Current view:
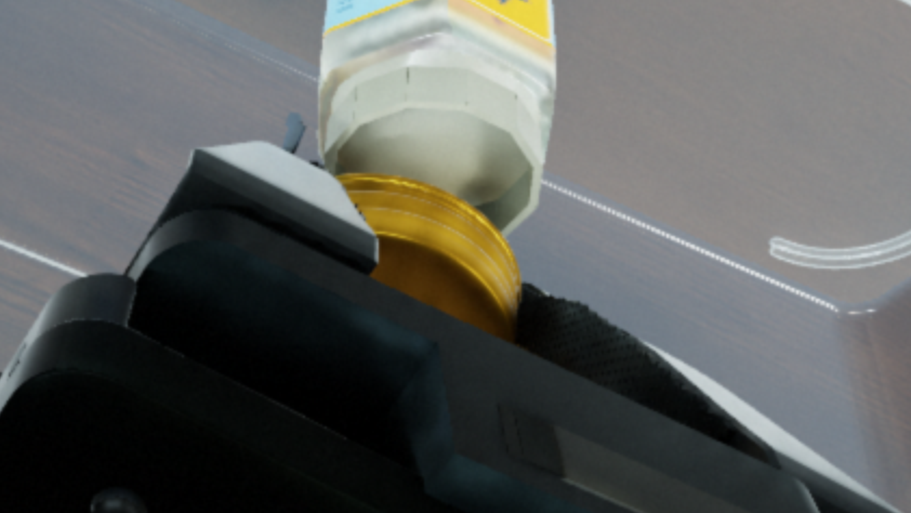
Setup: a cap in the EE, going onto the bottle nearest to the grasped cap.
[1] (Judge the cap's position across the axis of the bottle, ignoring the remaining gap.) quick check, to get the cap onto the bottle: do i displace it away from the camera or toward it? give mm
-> away from the camera, 1 mm
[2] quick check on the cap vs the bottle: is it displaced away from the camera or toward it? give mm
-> toward the camera, 1 mm
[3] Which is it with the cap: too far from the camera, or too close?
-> Too close to the camera, 1 mm.
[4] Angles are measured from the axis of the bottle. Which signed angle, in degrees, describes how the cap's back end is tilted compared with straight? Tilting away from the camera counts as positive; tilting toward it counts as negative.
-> -5.0°
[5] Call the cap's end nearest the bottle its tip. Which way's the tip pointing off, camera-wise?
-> Away from the camera.
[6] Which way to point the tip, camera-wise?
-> Toward the camera.
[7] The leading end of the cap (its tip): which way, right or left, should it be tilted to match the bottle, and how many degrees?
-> Left, 3.9°
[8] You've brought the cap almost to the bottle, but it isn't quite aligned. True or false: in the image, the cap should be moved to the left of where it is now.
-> False
